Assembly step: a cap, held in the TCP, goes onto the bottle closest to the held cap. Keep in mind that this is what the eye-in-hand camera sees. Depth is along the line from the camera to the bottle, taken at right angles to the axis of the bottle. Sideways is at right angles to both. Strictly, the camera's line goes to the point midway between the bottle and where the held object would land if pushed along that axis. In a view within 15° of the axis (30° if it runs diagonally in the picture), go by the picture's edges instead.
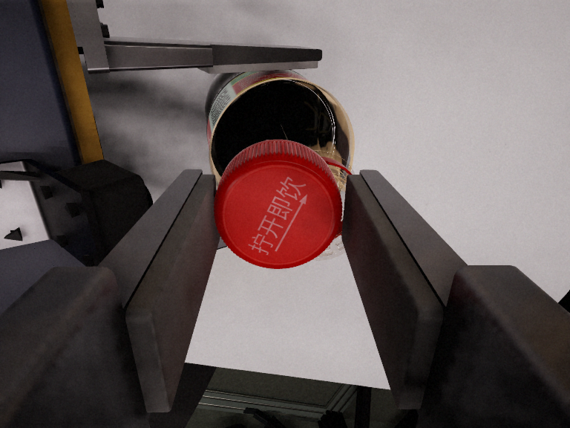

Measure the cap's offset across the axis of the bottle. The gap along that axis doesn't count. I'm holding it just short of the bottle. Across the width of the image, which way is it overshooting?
To the left.

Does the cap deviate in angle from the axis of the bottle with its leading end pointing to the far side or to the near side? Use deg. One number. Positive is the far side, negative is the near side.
8

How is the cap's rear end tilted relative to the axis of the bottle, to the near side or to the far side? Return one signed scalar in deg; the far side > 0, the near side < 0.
-8

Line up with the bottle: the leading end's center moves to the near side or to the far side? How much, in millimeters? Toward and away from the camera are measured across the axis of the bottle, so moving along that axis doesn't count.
Far side, 17.2 mm

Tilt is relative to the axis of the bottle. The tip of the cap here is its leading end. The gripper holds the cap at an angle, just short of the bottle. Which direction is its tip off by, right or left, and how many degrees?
Right, 8 degrees

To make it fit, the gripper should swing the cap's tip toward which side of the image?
Left

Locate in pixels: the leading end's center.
(277, 196)

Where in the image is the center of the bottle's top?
(326, 225)

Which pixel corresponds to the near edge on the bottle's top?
(309, 190)

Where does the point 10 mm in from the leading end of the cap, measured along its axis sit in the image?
(278, 213)

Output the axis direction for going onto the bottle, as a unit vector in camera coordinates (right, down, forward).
[-0.21, -0.47, 0.86]

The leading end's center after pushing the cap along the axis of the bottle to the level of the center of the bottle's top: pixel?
(275, 191)
